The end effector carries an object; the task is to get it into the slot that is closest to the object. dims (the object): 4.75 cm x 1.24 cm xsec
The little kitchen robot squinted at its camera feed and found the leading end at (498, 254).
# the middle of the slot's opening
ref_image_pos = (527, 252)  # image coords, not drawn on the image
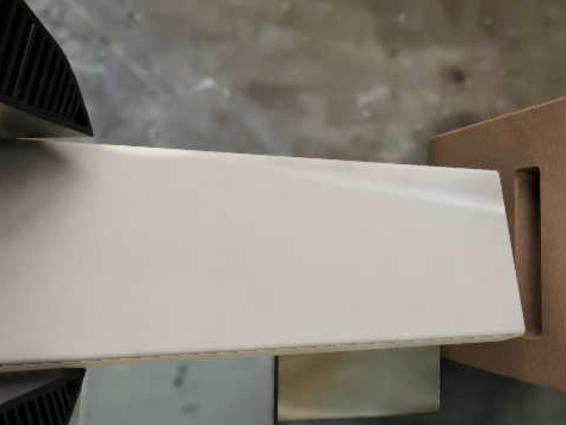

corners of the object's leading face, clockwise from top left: (473, 182), (498, 168), (526, 334), (498, 341)
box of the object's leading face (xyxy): [473, 168, 526, 341]
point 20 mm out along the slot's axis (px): (465, 253)
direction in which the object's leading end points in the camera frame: [0.86, 0.03, 0.51]
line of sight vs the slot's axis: 60 degrees
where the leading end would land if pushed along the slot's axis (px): (530, 254)
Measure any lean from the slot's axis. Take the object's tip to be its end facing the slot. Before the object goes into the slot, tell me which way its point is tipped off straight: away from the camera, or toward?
Away
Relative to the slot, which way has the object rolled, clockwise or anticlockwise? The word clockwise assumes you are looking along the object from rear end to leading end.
anticlockwise
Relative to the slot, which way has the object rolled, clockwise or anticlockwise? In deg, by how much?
anticlockwise, 14 degrees
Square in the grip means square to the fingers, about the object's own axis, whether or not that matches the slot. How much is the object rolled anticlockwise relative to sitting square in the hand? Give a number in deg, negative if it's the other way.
15
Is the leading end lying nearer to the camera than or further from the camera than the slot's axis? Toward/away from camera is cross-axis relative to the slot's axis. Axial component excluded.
nearer
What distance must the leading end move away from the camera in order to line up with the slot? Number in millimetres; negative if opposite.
1.7
